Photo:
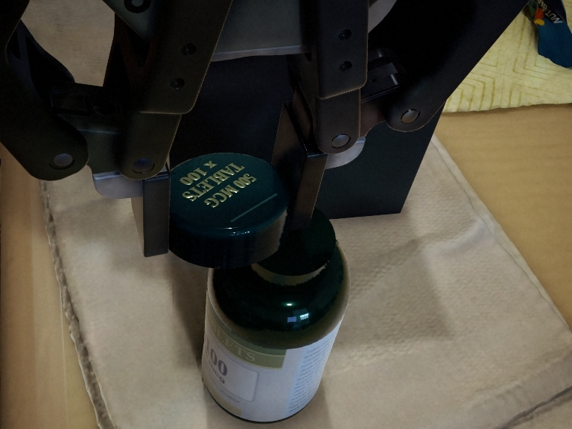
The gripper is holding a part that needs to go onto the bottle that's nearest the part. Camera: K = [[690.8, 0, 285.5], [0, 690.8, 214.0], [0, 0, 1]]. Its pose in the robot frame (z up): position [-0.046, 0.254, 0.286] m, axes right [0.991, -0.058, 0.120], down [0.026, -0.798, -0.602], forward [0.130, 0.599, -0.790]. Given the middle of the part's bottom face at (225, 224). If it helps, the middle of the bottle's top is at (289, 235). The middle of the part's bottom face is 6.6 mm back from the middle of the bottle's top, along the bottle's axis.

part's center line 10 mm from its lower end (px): (224, 199)
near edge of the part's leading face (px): (214, 269)
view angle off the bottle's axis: 36°
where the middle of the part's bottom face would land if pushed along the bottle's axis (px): (224, 237)

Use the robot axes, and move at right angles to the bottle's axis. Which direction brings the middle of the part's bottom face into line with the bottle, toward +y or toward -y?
+y

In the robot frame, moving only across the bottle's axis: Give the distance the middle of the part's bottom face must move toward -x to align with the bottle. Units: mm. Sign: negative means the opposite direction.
-21

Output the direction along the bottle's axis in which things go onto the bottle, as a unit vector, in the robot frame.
[0.00, 0.00, -1.00]

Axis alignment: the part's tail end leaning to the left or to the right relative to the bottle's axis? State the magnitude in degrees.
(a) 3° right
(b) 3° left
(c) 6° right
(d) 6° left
d

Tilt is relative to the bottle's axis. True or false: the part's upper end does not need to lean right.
false

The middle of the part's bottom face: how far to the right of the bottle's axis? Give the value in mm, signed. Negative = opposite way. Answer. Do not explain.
-20

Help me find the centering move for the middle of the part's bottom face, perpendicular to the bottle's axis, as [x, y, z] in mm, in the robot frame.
[20.7, 1.3, 0.0]

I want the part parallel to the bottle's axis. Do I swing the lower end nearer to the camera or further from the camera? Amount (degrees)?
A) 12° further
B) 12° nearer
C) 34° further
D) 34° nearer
A

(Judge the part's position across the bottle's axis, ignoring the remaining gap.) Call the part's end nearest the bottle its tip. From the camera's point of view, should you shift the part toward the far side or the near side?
The far side

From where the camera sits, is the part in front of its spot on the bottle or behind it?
in front
